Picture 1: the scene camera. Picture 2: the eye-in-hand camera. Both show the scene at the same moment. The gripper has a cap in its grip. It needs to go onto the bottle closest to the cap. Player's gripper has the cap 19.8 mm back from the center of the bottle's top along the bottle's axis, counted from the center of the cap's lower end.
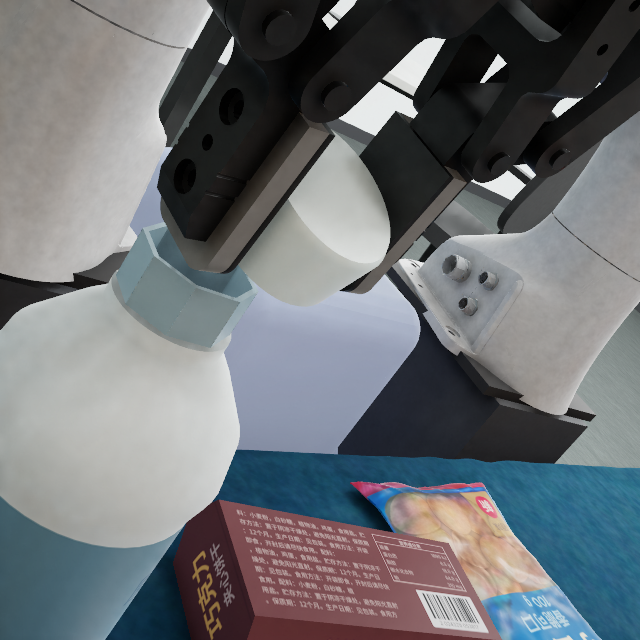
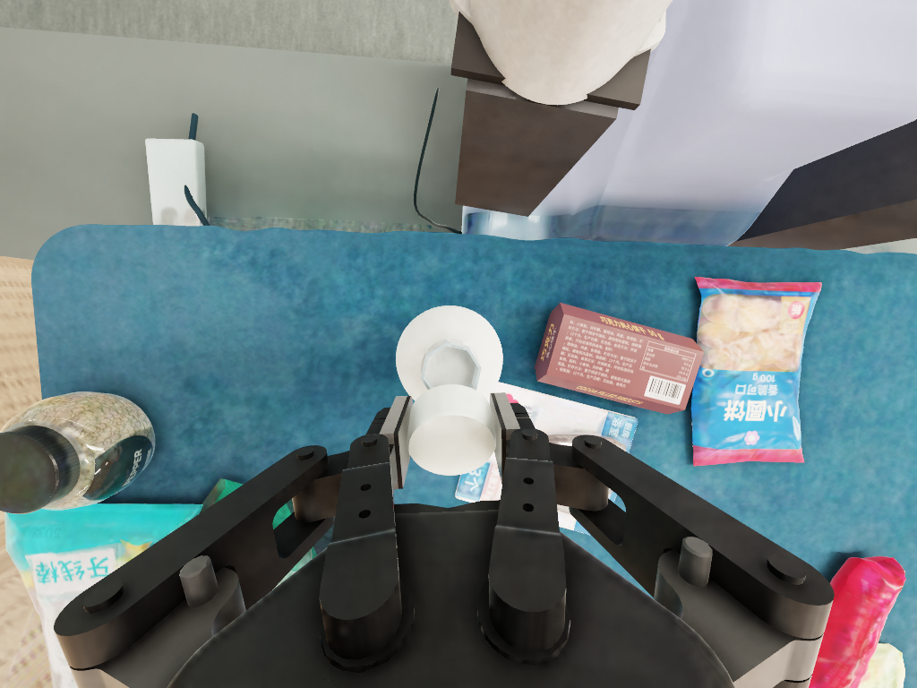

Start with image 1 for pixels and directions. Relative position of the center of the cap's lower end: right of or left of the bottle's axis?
Right

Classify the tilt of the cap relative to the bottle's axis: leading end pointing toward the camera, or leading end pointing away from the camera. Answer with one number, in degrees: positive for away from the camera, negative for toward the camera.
19

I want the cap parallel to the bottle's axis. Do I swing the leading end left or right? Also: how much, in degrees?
Right, 17°

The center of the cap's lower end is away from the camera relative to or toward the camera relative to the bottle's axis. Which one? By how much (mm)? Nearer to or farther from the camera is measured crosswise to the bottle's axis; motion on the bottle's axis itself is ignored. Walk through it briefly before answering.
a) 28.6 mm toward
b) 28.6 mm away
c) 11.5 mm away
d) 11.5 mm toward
Leading end at (276, 230), bottle at (201, 260)
Gap along the axis ≈ 19.8 mm
Pushed straight on, it lands at (230, 301)
Its miss has a component of 19.8 px toward the camera
Scale that way ≈ 1.72 px/mm
Offset = 19.8 / 1.72 = 11.5 mm
=> d

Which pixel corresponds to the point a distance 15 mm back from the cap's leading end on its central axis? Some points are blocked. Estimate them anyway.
(326, 195)

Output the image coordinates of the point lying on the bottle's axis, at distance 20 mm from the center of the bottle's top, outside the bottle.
(244, 190)

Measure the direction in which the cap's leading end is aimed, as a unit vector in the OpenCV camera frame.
[-0.70, 0.42, 0.57]

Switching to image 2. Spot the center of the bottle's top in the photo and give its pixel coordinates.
(450, 373)

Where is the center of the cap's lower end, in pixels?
(451, 416)

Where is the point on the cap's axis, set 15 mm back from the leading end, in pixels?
(451, 442)

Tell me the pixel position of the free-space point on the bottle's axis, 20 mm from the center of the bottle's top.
(451, 382)

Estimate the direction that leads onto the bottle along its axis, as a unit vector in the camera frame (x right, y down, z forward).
[-0.04, -0.10, 0.99]

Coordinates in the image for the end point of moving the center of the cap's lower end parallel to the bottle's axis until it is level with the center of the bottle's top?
(450, 404)
